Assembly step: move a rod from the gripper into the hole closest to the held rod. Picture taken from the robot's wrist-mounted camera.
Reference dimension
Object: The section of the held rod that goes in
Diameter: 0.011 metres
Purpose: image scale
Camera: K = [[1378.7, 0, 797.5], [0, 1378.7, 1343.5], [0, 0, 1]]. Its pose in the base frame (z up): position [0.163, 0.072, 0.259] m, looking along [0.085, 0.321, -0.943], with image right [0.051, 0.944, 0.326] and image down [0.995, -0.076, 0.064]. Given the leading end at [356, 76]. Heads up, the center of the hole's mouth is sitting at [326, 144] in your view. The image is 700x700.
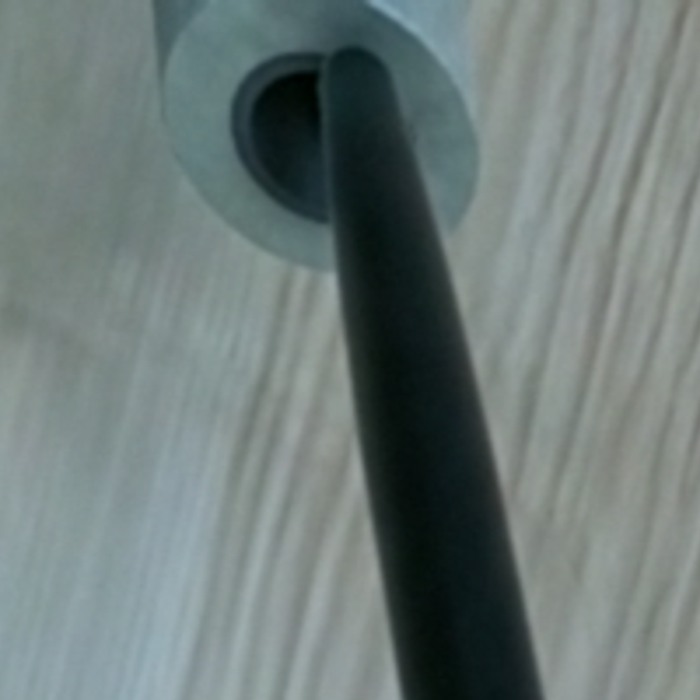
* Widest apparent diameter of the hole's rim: 162 px
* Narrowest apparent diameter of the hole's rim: 127 px
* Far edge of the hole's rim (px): [332, 210]
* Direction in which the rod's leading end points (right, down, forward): [-0.22, -0.92, 0.31]
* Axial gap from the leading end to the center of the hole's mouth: 0.1 cm
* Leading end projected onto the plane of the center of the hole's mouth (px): [356, 71]
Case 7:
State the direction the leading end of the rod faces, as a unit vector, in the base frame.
[-0.90, -0.03, -0.42]
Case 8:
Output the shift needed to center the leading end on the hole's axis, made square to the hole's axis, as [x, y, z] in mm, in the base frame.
[1.6, -2.9, -8.1]
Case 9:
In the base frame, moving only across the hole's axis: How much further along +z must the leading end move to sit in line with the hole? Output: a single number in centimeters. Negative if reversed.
-0.8
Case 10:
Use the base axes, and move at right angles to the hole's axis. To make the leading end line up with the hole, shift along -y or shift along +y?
-y
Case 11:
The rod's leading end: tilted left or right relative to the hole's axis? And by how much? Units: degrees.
Left, 3 degrees
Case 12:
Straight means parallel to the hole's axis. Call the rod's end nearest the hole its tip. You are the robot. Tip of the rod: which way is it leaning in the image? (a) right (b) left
b
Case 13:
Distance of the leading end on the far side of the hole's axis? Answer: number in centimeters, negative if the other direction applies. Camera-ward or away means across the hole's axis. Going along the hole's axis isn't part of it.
-0.8
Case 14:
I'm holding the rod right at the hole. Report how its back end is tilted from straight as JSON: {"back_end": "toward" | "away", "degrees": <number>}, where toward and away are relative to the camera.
{"back_end": "toward", "degrees": 13}
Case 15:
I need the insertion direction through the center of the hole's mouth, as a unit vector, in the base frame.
[-0.98, 0.00, -0.20]
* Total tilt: 14 degrees
